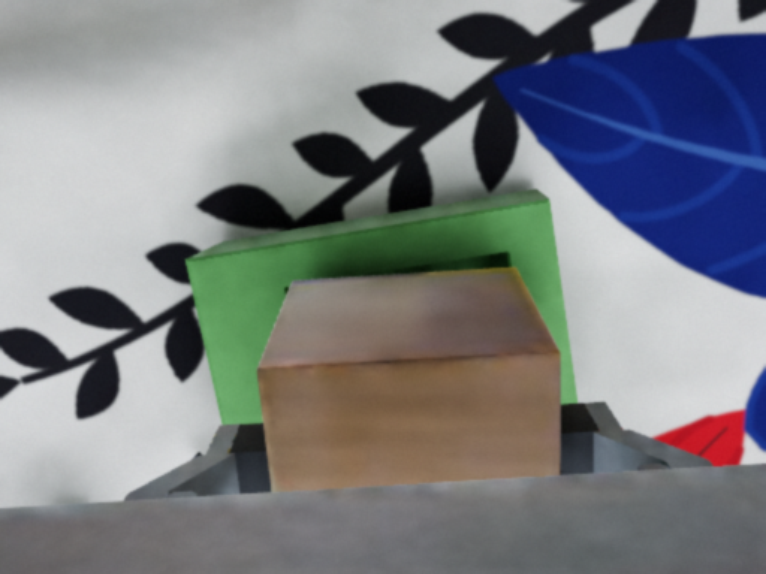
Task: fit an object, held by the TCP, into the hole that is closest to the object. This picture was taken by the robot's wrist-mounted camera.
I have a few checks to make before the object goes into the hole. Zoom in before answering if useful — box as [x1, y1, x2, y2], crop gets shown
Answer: [160, 124, 610, 574]
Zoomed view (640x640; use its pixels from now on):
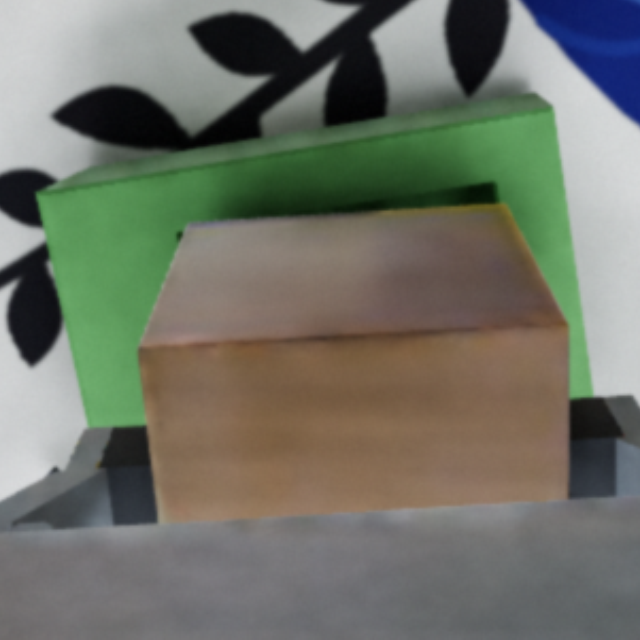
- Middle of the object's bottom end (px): [355, 358]
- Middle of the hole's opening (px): [360, 362]
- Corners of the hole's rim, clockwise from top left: [175, 232], [496, 180], [542, 490], [235, 528]
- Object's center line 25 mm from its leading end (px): [358, 419]
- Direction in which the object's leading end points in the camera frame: [0.01, -0.31, 0.95]
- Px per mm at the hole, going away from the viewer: 4.8
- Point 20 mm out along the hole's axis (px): [354, 396]
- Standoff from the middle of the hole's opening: 6.5 mm
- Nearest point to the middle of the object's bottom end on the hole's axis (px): [358, 372]
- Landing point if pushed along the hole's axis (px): [357, 348]
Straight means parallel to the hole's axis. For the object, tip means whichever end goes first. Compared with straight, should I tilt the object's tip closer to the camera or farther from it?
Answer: Farther from the camera.
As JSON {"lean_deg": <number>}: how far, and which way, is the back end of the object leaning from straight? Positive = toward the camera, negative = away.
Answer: {"lean_deg": -5.9}
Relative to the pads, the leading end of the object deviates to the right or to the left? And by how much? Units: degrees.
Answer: 0.4° right
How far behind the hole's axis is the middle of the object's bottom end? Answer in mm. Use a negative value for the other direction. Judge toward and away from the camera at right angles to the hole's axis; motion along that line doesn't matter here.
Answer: -2.6
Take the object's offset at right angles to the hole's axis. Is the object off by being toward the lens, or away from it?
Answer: Toward the lens, 2.6 mm.
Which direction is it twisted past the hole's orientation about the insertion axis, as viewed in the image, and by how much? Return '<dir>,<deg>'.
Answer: clockwise,6.6
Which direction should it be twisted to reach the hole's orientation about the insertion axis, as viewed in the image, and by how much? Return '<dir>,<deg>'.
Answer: counterclockwise,6.6
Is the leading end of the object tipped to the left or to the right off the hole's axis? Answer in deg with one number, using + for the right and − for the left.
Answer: -5.8
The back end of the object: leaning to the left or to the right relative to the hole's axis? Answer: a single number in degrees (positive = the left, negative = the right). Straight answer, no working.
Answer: -5.8
